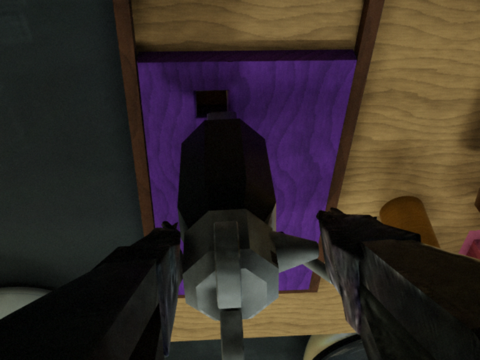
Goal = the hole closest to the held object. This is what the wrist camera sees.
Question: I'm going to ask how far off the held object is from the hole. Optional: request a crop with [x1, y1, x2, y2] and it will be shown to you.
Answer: [160, 50, 310, 200]
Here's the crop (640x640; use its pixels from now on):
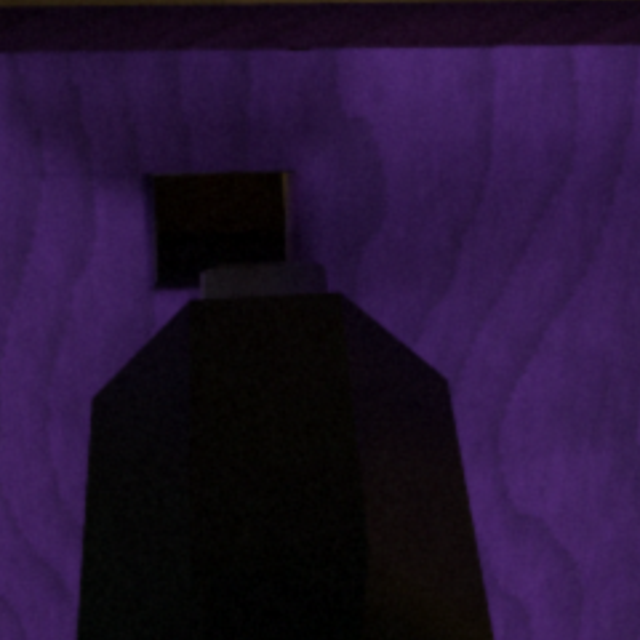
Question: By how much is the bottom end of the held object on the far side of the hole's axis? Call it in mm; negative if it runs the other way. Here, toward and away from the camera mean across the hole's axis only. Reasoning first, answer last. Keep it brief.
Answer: Leading end at (264, 299), hole at (222, 234)
Gap along the axis ≈ 3.3 mm
Pushed straight in, it lands at (262, 274)
Its miss has a component of 41.9 px away from the camera
Scale that way ≈ 9.5 px/mm
Offset = 41.9 / 9.5 = 4.4 mm
Answer: 4.4
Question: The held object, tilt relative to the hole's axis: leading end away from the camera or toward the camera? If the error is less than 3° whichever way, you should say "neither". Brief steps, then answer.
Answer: If it were straight, the held object would be seen about 40° from end-on
It's seen about 28° from end-on
Its back end leans 40 - 28 = 12° toward the camera, so its leading end points away from the camera
Answer: Away
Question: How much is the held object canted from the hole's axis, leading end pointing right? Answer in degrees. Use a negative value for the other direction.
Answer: 1
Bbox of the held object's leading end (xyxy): [212, 253, 315, 345]
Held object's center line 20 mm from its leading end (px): (271, 422)
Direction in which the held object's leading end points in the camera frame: [-0.05, -0.55, 0.83]
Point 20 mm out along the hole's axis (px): (232, 397)
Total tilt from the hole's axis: 12°
